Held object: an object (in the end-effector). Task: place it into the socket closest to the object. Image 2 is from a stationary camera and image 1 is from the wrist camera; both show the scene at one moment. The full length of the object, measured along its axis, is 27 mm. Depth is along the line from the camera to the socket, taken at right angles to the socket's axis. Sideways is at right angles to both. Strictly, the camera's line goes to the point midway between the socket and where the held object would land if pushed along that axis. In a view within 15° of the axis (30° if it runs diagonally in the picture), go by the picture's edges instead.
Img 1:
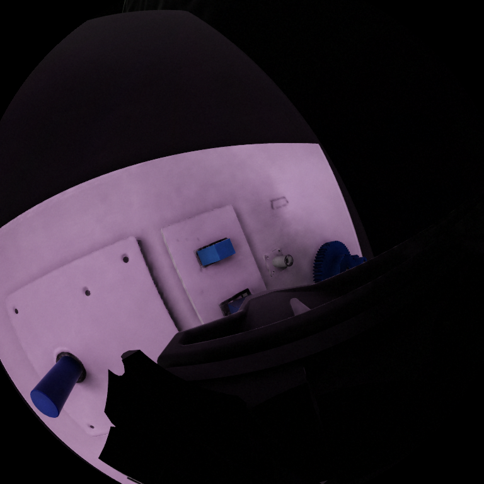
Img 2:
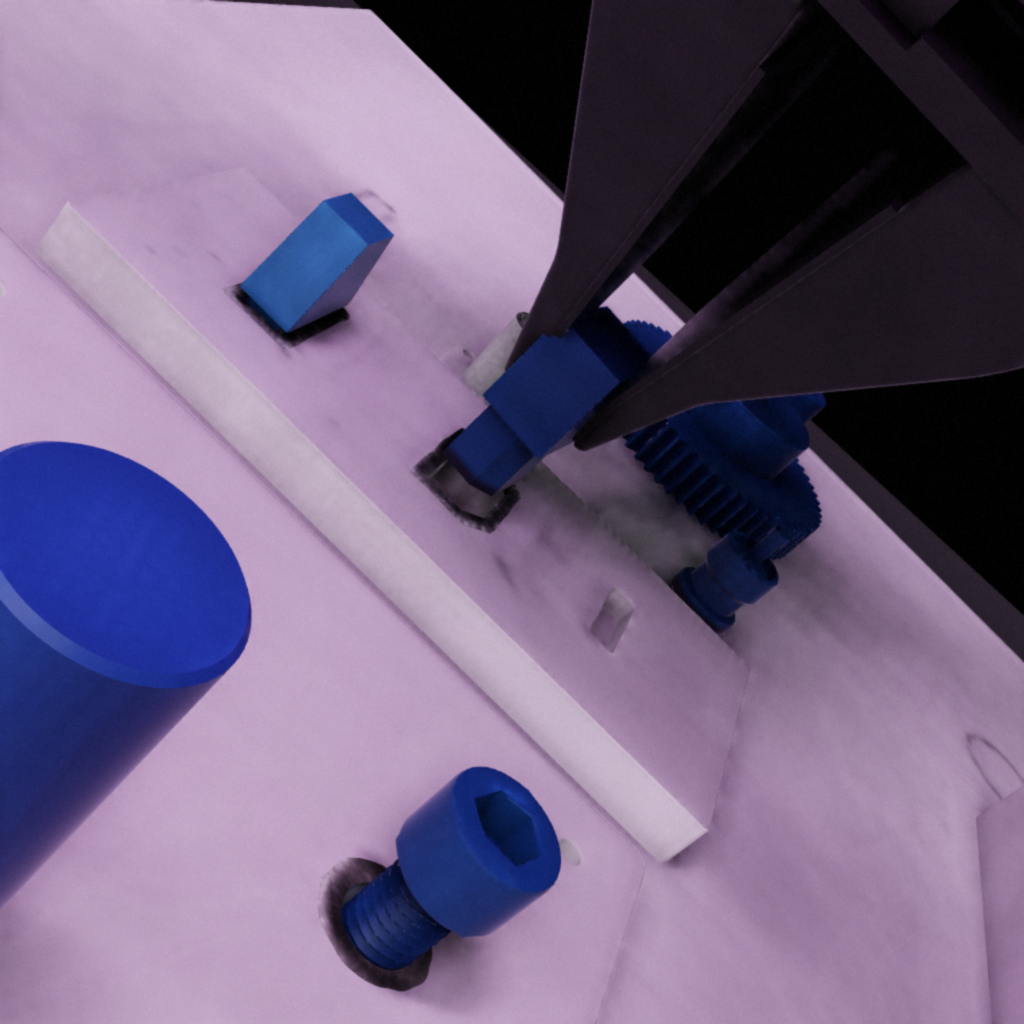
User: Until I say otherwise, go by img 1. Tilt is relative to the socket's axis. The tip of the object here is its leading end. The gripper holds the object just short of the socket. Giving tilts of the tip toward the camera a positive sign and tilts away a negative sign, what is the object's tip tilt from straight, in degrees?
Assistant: +2°

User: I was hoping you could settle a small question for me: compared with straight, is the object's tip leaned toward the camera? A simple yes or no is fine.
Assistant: Yes
